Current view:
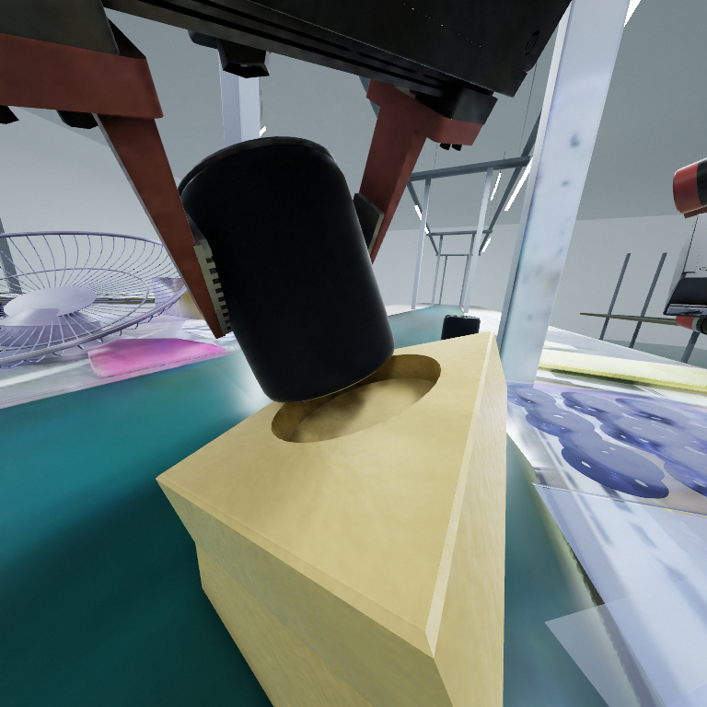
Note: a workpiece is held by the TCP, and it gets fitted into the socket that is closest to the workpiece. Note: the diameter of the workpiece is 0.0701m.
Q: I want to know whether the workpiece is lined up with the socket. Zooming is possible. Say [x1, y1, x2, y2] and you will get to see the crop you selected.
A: [180, 160, 550, 530]
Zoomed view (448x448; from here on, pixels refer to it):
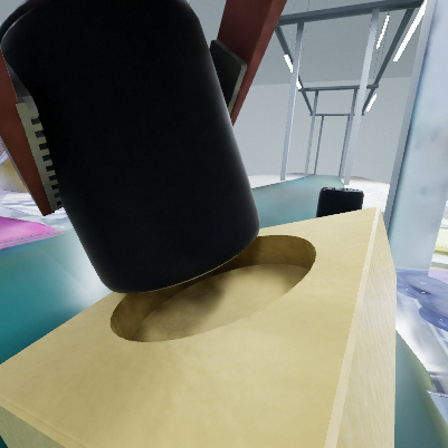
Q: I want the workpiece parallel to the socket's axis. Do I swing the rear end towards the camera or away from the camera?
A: away
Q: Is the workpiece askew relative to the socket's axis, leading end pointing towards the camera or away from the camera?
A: away
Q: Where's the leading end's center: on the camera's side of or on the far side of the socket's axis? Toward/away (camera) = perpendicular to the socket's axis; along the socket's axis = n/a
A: far side
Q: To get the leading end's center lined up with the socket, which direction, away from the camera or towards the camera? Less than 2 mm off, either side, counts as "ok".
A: towards
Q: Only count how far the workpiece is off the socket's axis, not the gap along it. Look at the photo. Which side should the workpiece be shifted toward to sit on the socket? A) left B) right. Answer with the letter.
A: B
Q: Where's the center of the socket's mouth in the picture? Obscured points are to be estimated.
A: [210, 274]
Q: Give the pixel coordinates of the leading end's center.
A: [184, 252]
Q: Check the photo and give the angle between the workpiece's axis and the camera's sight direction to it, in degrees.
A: 73°
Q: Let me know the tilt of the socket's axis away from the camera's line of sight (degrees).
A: 71°
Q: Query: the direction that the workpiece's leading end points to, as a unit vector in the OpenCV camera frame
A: [0.33, 0.91, 0.26]
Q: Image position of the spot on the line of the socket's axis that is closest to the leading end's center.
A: [205, 262]
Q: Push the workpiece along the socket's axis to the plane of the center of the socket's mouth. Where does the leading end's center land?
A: [188, 262]
